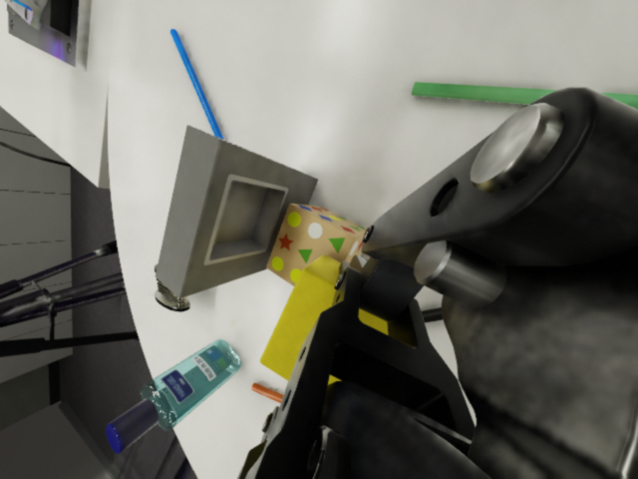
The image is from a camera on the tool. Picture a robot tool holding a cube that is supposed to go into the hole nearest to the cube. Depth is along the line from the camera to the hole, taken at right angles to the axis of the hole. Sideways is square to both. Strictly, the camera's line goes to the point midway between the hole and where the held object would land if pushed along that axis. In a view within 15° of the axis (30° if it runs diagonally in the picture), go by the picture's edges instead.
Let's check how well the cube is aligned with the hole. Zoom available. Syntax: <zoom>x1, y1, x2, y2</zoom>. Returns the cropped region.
<zoom>120, 80, 400, 360</zoom>
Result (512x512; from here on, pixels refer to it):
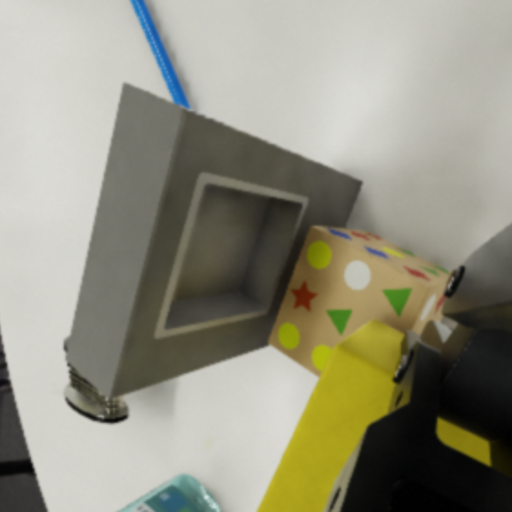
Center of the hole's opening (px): (241, 259)
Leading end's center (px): (323, 399)
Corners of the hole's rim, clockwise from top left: (205, 182), (303, 203), (265, 309), (163, 330)
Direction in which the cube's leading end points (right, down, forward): [-0.88, -0.44, 0.16]
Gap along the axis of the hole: 56 mm
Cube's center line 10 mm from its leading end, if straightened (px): (350, 417)
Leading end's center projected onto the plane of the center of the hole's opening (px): (198, 311)
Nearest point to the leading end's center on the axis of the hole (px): (366, 334)
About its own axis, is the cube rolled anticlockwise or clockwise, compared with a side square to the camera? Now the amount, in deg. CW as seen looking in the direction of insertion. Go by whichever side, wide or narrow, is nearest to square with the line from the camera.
Anticlockwise, 24.7 degrees
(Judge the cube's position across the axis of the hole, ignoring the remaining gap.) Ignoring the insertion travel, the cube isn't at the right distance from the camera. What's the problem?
It's too close to the camera.
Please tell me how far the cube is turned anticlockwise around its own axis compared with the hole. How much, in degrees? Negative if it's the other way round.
-7.7
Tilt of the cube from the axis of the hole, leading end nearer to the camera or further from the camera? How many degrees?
Nearer, 9.8 degrees
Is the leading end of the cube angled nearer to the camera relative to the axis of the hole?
Yes
